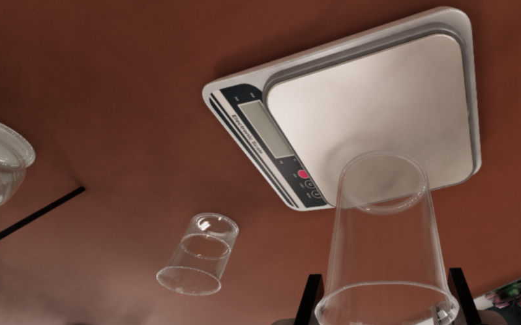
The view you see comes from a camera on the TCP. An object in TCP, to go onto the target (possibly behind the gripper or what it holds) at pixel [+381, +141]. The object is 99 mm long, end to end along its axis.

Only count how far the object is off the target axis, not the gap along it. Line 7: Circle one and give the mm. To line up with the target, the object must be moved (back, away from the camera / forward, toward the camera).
Forward, toward the camera, 16.4 mm
